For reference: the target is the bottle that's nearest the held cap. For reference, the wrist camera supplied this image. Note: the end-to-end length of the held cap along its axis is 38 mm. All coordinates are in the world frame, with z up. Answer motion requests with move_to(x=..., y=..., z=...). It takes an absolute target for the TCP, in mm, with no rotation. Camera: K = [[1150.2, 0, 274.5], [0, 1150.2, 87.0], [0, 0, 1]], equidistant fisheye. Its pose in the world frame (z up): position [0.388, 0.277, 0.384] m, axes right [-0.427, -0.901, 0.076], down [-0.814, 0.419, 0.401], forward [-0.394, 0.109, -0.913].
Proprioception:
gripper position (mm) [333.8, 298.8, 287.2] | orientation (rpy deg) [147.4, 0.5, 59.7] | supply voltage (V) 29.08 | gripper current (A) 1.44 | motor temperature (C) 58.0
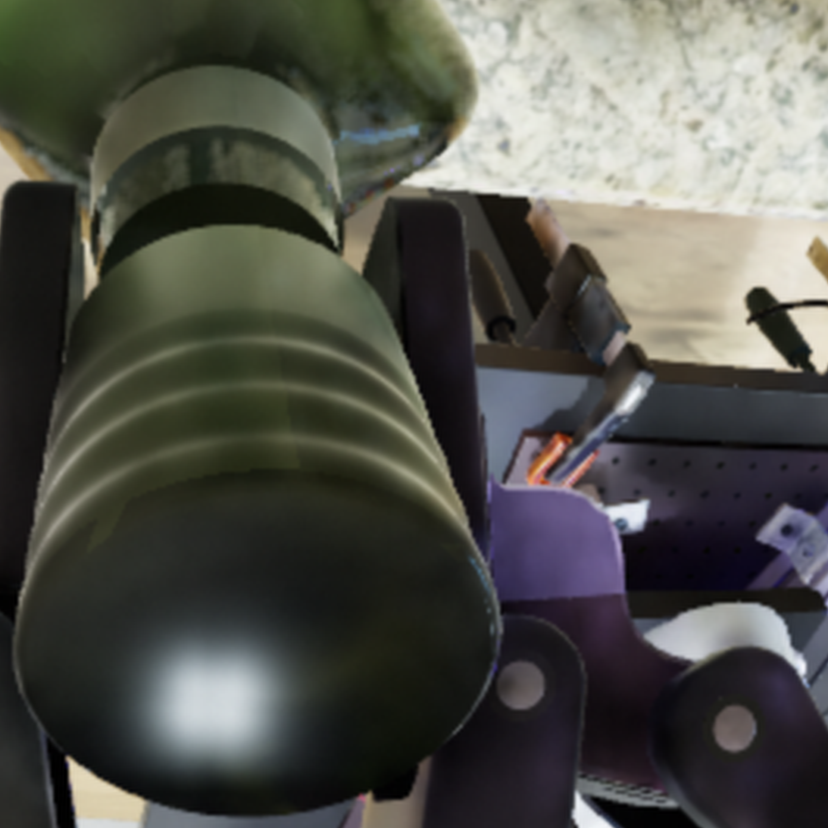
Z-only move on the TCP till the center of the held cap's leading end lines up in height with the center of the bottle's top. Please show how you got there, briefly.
Now at [333.8, 298.8, 287.2]
Move by [0.0, 0.0, -23.6]
x: 333.8 + 0.0 = 333.8
y: 298.8 + 0.0 = 298.8
z: 287.2 - 23.6 = 263.6
Answer: move_to(x=333.8, y=298.8, z=263.6)
